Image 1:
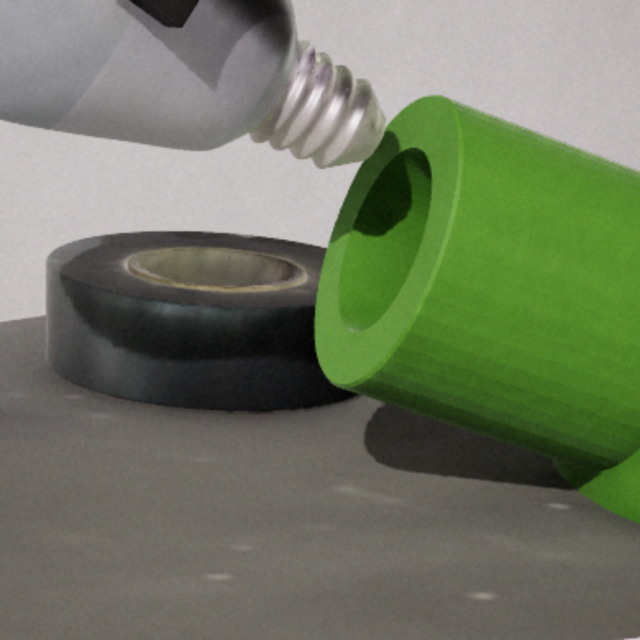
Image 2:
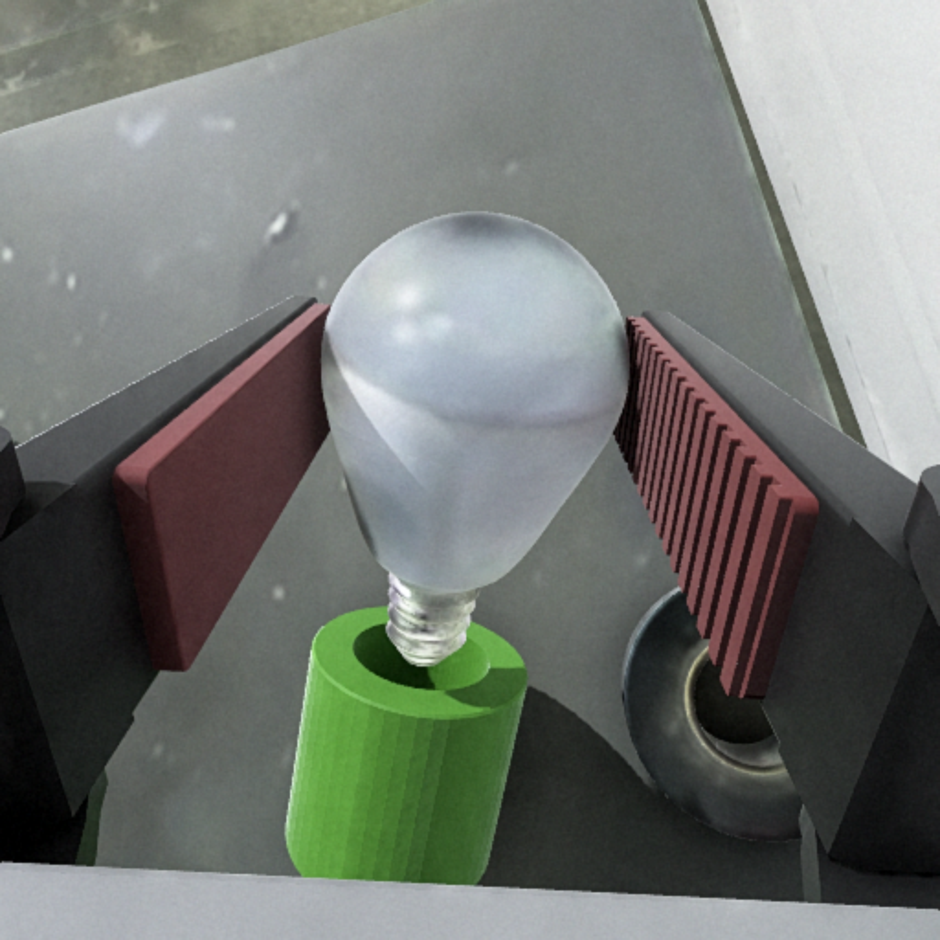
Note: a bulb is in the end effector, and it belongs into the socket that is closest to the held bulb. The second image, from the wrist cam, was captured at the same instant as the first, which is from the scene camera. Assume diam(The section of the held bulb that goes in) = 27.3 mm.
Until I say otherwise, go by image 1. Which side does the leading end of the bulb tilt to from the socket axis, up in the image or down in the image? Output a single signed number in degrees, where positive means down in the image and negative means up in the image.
+8

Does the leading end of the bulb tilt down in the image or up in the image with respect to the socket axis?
down

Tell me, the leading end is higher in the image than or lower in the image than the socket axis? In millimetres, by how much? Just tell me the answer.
higher, 14.4 mm
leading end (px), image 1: (377, 142)
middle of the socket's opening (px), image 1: (384, 239)
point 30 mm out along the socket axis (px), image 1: (217, 179)
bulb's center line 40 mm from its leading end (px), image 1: (165, 26)
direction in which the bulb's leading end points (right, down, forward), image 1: [0.83, 0.42, 0.36]
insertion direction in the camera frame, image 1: [0.88, 0.30, 0.37]
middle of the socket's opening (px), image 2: (422, 652)
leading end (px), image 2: (421, 659)
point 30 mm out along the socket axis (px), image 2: (444, 530)
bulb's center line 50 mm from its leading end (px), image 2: (461, 431)
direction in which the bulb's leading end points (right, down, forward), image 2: [-0.17, 0.93, 0.33]
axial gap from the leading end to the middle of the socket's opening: 6.1 mm
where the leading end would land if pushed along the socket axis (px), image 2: (416, 685)
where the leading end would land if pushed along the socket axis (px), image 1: (411, 154)

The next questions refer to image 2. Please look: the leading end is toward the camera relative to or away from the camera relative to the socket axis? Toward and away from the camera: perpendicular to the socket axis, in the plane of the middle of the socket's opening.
toward

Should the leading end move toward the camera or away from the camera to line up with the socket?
away
